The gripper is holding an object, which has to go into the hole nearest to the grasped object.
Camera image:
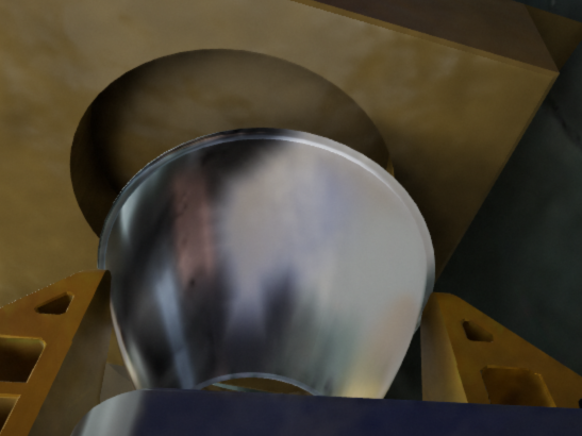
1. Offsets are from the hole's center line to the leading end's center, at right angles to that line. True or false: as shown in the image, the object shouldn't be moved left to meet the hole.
False

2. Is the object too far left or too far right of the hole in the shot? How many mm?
Right, 10 mm

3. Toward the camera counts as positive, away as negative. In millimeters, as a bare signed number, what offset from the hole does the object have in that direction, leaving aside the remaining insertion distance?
-8

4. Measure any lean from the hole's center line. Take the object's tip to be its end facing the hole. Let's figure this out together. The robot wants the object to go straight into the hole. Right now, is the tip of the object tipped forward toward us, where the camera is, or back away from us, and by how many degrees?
Back away from us, 9 degrees.

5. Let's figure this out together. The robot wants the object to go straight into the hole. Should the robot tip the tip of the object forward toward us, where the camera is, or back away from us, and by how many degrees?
Forward toward us, 9 degrees.

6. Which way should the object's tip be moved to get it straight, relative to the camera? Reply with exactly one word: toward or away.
toward
